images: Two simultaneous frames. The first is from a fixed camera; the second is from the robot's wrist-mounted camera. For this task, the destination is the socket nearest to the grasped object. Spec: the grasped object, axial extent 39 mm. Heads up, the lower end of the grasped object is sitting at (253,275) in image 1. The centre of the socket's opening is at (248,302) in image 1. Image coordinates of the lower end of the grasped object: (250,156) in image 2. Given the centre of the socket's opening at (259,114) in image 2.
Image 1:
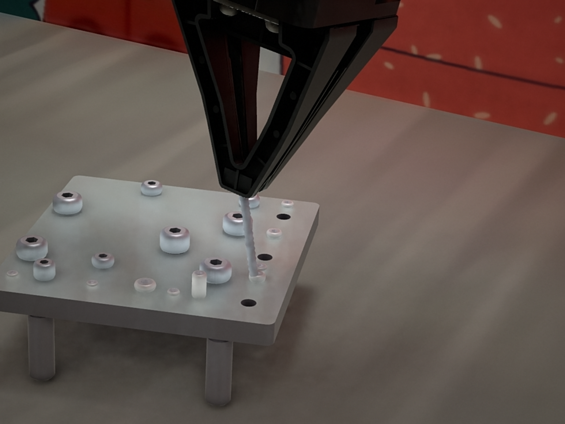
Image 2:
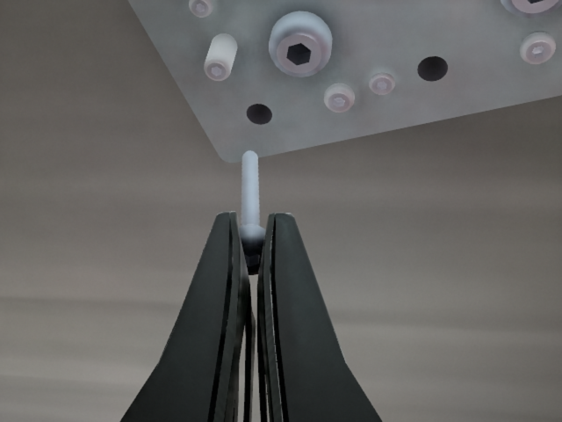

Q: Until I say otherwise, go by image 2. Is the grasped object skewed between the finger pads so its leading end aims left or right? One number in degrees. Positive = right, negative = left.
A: -1
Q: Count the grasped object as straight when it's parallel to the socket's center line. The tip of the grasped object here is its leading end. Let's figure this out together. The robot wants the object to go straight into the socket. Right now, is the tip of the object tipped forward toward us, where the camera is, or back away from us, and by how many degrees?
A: Back away from us, 18 degrees.
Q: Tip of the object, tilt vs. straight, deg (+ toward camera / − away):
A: -18°
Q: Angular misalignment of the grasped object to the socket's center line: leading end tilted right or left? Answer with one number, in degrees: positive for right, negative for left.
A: -5
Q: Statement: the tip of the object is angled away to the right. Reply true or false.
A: false
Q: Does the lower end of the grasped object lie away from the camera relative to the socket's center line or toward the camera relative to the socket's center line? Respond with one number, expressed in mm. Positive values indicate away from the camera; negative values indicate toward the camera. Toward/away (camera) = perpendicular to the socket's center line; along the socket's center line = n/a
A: +2.0
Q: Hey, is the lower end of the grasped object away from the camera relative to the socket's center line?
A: Yes
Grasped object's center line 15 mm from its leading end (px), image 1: (248,236)
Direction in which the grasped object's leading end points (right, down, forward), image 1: [0.12, 0.98, 0.14]
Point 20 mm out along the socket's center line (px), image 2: (246,174)
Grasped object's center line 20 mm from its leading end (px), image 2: (250,201)
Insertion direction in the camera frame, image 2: [0.11, -0.73, 0.68]
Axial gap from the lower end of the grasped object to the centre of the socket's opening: 12.3 mm
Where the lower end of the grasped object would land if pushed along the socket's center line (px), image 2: (257,121)
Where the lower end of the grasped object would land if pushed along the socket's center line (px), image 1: (252,304)
